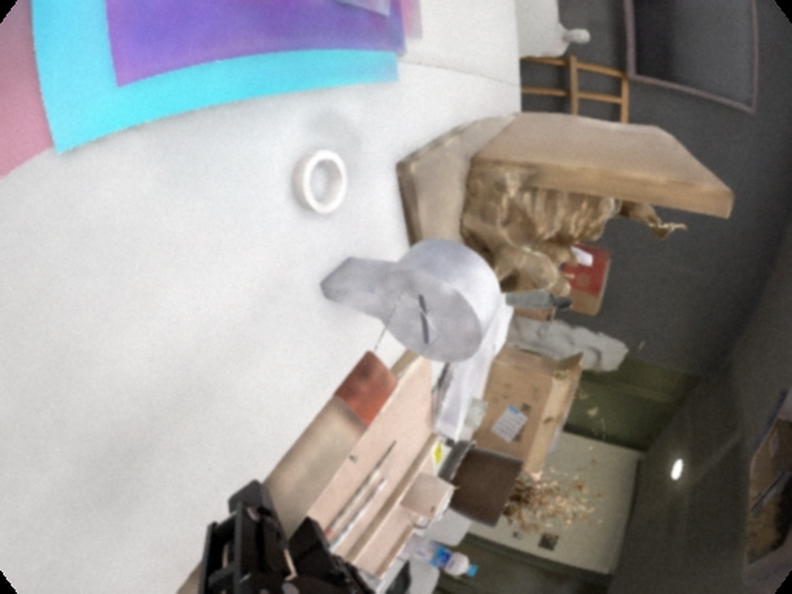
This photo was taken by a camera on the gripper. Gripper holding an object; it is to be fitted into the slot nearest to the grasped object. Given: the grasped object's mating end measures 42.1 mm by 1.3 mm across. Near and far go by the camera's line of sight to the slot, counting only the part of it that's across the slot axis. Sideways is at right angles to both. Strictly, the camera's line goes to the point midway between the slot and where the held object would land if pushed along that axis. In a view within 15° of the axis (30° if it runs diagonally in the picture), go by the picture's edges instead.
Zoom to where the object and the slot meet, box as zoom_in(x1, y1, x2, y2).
zoom_in(190, 280, 500, 590)
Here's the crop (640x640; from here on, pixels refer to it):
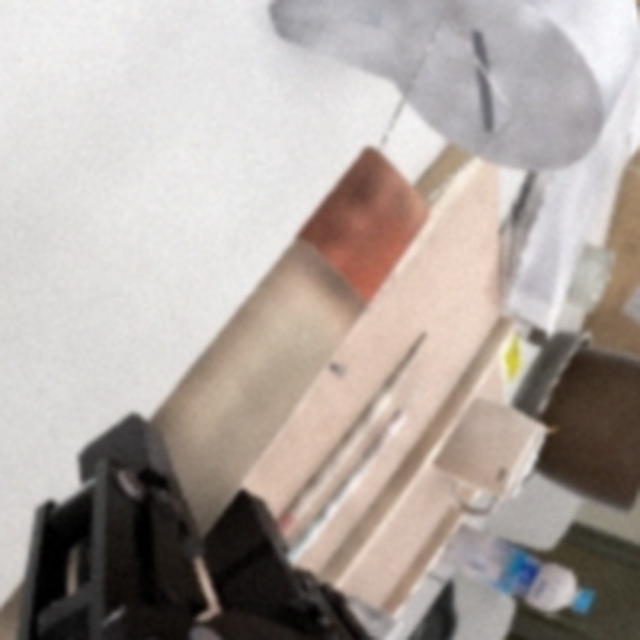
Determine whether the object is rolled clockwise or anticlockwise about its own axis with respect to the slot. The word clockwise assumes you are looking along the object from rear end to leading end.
anticlockwise
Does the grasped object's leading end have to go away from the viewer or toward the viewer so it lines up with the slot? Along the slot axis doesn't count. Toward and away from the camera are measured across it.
away
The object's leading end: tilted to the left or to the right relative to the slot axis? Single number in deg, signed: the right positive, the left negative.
0
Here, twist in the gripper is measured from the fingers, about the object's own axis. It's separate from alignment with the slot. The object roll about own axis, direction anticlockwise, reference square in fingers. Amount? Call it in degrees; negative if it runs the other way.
7
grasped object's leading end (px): (482, 66)
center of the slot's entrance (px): (484, 85)
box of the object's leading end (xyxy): [446, 13, 516, 115]
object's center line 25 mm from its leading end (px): (443, 122)
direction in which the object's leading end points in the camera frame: [0.50, -0.61, 0.62]
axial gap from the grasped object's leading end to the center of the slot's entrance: 3.8 mm
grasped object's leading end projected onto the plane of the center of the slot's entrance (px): (488, 58)
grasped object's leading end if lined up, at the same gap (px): (479, 92)
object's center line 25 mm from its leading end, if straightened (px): (442, 121)
